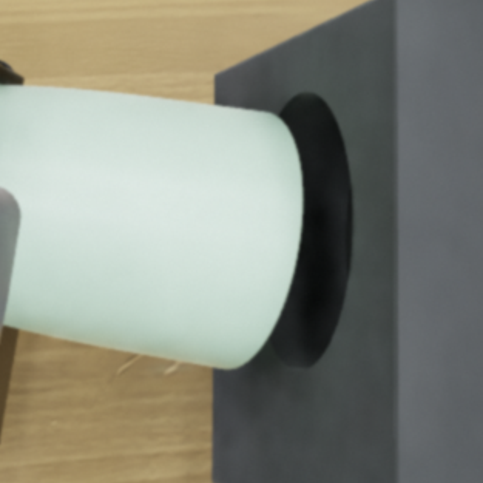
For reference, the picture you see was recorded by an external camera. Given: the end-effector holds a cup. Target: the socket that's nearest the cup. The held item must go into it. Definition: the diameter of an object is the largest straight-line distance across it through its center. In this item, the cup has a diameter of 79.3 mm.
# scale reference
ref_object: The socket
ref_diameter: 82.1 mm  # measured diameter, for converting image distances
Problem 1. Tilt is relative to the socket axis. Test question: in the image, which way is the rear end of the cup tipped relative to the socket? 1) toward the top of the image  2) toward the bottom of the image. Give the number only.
1

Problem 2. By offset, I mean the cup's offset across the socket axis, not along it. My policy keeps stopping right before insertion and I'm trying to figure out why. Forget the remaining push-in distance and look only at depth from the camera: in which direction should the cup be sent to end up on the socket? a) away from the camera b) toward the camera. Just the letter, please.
b

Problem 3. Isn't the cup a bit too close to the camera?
No

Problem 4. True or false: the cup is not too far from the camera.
False

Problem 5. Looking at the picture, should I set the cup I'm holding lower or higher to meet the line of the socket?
higher

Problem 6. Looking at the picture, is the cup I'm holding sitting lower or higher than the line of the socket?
lower

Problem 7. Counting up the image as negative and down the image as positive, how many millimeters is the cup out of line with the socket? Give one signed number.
+3.1 mm

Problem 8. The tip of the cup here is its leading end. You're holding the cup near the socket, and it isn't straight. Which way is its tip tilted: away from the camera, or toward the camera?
away
